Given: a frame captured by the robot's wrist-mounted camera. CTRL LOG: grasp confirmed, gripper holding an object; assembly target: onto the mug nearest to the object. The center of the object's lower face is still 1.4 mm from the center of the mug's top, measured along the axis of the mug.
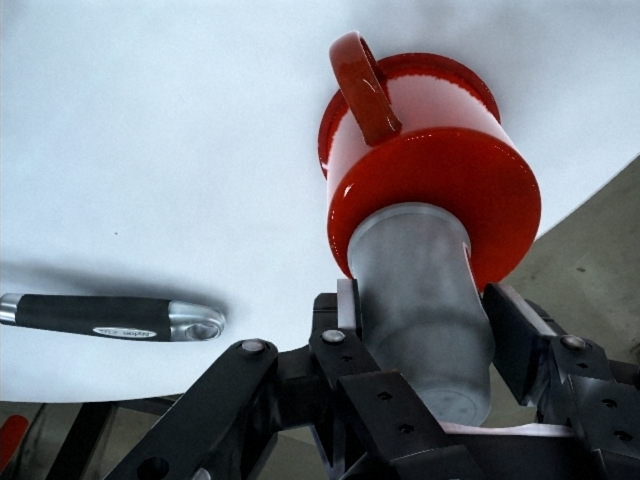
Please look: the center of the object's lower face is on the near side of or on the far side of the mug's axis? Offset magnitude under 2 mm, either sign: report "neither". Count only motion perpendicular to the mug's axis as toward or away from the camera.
Far side

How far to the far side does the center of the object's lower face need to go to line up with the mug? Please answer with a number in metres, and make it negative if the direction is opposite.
-0.0052
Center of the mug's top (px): x=432, y=232

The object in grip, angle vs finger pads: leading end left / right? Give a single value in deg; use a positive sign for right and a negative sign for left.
+1
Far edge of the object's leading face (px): x=418, y=295
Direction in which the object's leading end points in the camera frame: [0.03, -0.58, 0.81]

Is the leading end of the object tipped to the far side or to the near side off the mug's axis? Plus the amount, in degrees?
Near side, 1 degree

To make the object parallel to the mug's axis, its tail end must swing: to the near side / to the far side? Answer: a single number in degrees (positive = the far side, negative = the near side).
-1
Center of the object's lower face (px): x=407, y=251

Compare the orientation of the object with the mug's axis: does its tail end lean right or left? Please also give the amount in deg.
0 degrees
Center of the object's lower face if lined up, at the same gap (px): x=432, y=234
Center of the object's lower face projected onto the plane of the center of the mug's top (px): x=407, y=249
